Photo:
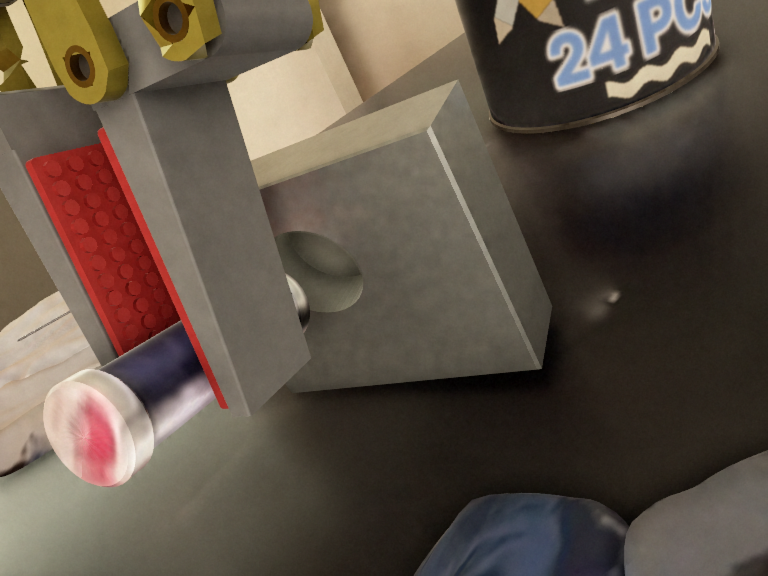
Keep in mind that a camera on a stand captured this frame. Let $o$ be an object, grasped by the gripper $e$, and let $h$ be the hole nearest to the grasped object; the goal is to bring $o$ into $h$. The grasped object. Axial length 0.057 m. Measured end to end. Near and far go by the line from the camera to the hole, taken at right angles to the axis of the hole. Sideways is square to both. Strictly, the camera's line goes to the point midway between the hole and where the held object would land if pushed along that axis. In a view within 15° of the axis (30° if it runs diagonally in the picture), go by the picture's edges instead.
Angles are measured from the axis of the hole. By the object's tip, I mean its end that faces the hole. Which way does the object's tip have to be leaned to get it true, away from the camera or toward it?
Toward
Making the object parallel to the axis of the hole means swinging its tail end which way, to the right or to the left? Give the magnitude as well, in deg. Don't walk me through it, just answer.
18 degrees right
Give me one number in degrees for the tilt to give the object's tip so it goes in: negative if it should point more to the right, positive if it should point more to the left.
+18°
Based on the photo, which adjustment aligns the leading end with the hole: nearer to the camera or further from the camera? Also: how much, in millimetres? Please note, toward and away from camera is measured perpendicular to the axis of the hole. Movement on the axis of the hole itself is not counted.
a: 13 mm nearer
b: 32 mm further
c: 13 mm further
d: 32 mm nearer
a
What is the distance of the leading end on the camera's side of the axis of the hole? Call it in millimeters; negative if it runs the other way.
-13
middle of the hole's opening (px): (311, 273)
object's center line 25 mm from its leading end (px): (205, 342)
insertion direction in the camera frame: [0.31, -0.63, 0.71]
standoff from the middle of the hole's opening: 4 mm
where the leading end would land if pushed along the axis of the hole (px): (281, 295)
